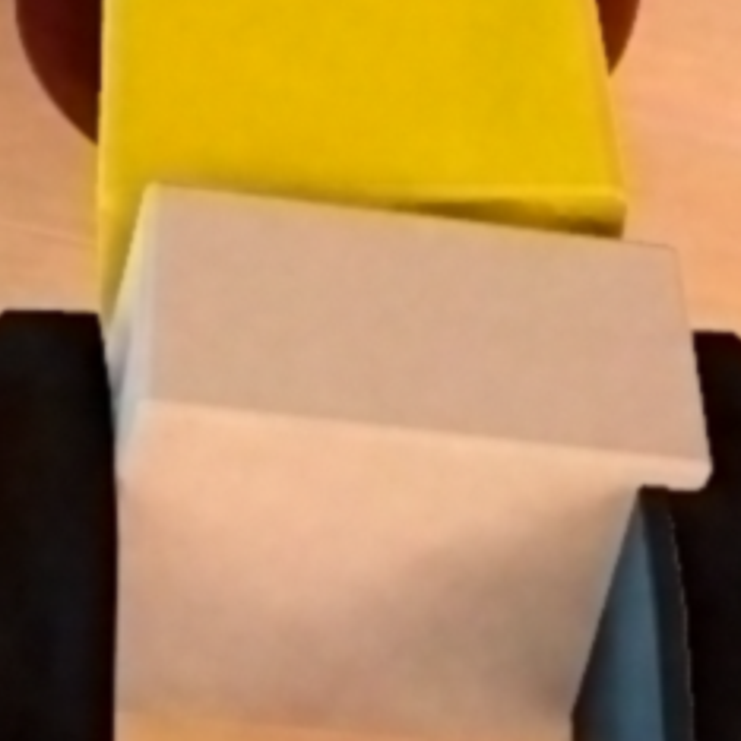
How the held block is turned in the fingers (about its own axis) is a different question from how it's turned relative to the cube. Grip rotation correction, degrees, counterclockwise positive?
+8°

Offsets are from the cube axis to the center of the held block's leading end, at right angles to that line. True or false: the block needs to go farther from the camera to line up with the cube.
True

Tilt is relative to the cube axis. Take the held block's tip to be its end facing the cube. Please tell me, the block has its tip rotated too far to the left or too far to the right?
Too far to the right.

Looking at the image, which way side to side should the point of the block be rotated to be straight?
Left

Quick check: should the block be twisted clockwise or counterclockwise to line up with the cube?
counterclockwise
